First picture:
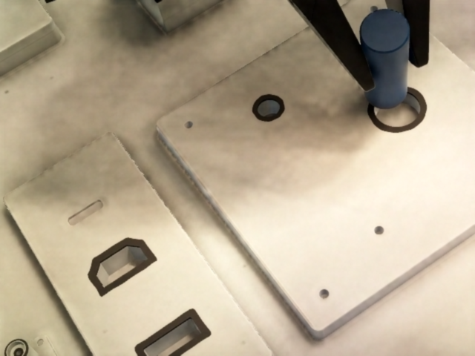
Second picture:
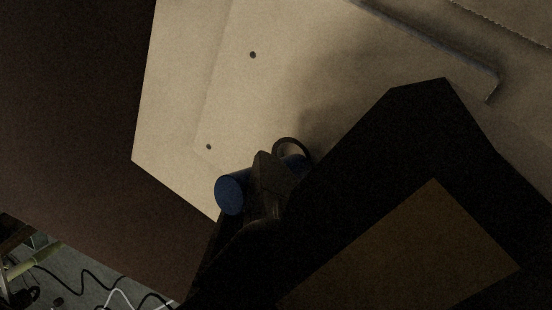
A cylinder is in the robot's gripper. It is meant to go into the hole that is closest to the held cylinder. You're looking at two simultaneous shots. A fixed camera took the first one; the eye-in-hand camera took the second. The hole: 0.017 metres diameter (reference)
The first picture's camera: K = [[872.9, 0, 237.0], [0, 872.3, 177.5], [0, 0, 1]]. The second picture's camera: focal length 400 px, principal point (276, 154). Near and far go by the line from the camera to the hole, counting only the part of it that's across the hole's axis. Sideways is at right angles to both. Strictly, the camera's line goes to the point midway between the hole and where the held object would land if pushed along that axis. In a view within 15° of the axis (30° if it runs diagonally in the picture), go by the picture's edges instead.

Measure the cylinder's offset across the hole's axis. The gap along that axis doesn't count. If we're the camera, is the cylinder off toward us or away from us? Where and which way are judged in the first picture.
away from us
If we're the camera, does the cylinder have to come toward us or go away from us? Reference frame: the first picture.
toward us
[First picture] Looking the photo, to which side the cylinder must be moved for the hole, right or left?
Right
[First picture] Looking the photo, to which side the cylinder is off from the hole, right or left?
Left
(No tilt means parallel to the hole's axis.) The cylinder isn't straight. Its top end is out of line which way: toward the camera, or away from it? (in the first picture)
toward
